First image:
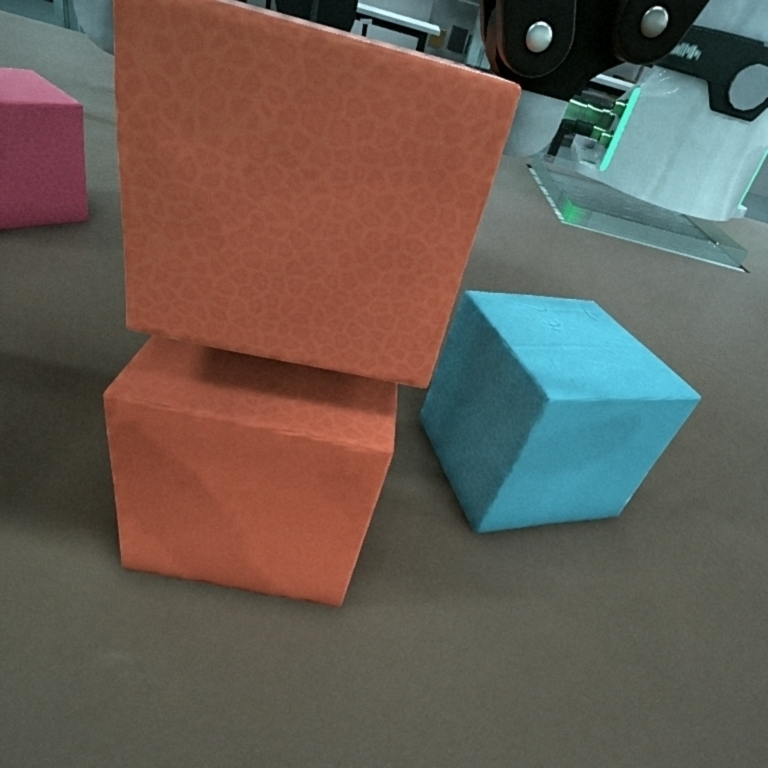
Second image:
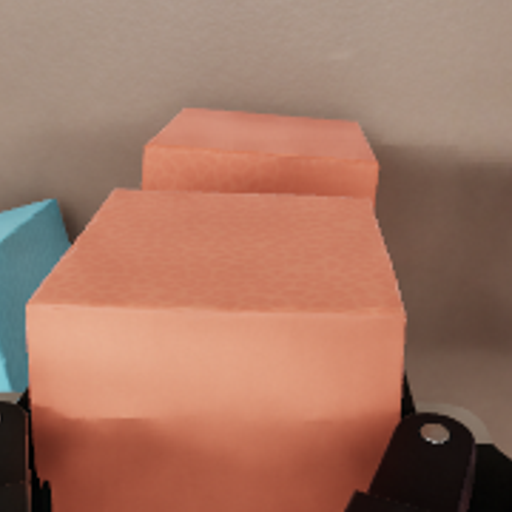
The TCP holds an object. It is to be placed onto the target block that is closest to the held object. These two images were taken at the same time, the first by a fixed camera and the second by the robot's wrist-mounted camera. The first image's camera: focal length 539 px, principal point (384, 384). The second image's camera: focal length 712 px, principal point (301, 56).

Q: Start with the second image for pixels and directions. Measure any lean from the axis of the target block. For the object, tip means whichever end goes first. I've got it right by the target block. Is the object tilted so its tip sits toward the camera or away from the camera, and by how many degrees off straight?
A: Tip toward the camera, 3°
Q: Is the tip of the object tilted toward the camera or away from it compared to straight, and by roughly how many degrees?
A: Toward the camera, 3°
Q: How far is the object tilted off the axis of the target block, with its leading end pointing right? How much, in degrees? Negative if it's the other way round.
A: -1
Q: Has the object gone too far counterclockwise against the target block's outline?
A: Yes
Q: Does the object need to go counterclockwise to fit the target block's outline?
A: No
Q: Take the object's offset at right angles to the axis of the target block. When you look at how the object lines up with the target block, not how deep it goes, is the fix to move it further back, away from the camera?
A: No
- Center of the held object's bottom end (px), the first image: (296, 302)
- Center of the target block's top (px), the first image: (285, 342)
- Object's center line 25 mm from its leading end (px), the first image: (313, 202)
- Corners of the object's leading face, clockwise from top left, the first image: (200, 236), (408, 280), (427, 391), (121, 335)
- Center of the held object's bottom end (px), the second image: (242, 306)
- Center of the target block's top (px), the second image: (249, 273)
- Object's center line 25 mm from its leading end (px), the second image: (231, 365)
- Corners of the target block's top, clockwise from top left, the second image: (143, 140), (378, 163), (352, 401), (124, 379)
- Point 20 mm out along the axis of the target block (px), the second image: (242, 306)
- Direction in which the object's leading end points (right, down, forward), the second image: [0.00, -0.14, 0.99]
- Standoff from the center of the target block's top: 9.3 mm
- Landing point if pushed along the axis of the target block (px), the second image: (245, 291)
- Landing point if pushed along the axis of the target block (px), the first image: (291, 333)
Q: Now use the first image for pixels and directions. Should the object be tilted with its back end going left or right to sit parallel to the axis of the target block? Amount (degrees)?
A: 0°
